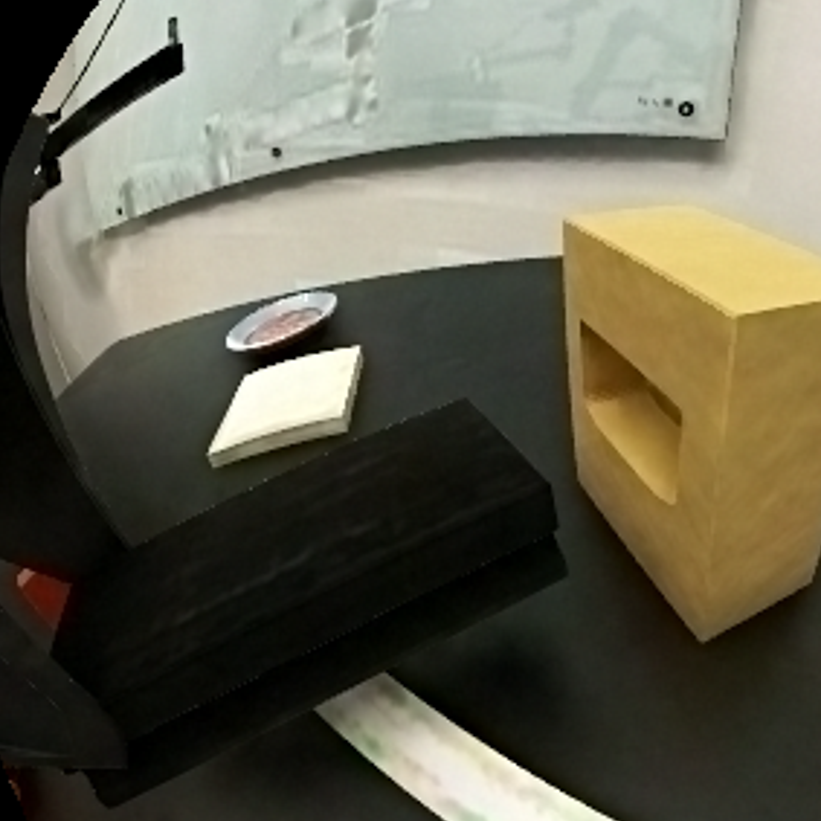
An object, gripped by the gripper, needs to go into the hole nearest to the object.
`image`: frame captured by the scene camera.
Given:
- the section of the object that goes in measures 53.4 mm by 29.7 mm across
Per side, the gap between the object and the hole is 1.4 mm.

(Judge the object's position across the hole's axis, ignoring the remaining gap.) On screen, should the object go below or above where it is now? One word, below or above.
above
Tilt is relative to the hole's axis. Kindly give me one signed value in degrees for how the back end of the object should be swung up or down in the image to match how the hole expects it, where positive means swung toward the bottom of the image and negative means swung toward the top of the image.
-4°
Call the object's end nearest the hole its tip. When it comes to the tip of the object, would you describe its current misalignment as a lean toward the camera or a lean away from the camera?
Away
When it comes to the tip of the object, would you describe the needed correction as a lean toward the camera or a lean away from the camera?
Toward
